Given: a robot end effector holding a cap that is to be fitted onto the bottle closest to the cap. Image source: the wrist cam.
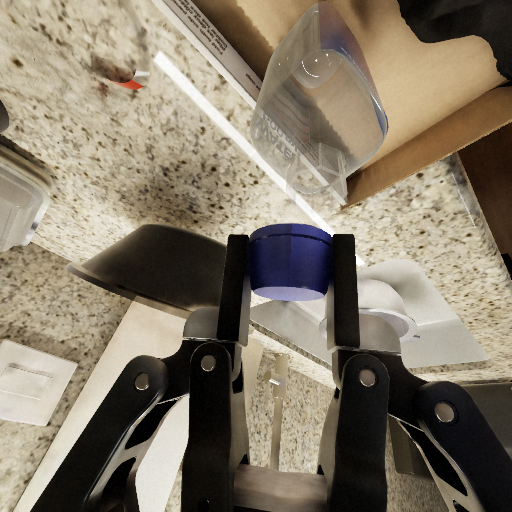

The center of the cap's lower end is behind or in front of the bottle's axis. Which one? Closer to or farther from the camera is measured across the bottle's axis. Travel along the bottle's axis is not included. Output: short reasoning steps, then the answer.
Leading end at [290, 239], bottle at [316, 192]
Gap along the axis ≈ 25.2 mm
Pushed straight on, it lands at [293, 196]
Its miss has a component of 4.3 px away from the viewer
Scale that way ≈ 1.84 px/mm
Offset = 4.3 / 1.84 = 2.3 mm
Answer: Behind

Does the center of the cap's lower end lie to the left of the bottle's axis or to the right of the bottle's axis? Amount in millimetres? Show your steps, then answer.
Leading end at [290, 239], bottle at [316, 192]
Gap along the axis ≈ 25.2 mm
Pushed straight on, it lands at [293, 196]
Its miss has a component of 22.4 px to the left
Scale that way ≈ 2.34 px/mm
Offset = 22.4 / 2.34 = 9.6 mm
Answer: Left, 9.6 mm

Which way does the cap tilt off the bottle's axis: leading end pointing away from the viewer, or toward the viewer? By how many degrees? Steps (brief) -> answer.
If it were straight, the cap would be seen about 48° from end-on
It's seen about 67° from end-on
Its tail end leans 67 - 48 = 19° away from the viewer, so its leading end points toward the viewer
Answer: Toward, 19°

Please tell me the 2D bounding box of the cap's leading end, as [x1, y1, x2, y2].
[249, 220, 333, 253]

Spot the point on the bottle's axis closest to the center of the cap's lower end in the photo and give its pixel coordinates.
[316, 235]

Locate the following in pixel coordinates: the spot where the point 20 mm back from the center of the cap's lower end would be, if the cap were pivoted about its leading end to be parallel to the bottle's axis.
[287, 283]
